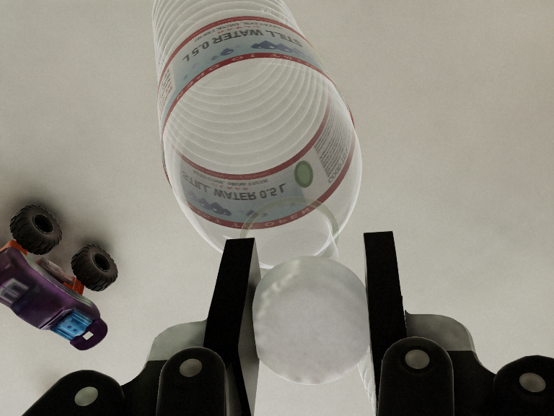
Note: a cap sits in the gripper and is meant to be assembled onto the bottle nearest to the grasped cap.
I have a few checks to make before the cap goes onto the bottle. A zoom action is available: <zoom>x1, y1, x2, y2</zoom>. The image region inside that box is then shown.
<zoom>180, 186, 410, 416</zoom>
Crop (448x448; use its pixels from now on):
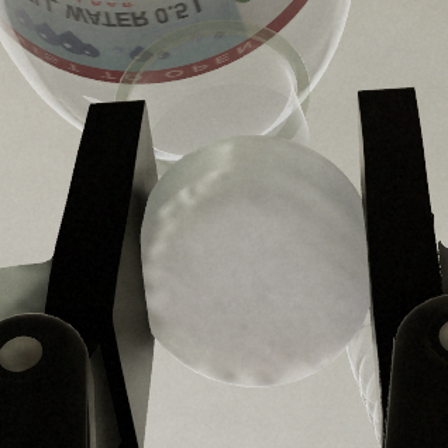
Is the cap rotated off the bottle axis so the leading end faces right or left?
right
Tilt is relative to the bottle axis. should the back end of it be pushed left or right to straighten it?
right
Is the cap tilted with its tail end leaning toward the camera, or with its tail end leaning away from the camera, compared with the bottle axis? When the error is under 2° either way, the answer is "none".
toward
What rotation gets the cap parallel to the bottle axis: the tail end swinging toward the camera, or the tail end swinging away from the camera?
away
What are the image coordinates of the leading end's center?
(255, 242)
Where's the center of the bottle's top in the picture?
(227, 151)
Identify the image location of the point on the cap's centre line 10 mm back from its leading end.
(252, 279)
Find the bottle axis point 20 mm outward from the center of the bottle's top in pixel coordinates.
(259, 256)
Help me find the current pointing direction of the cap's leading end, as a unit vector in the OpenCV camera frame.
[0.08, -0.28, 0.96]
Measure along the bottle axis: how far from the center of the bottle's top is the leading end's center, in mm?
17.1 mm
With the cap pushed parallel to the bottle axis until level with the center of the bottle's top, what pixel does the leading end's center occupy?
(228, 153)
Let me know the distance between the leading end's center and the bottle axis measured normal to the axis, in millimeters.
0.5 mm
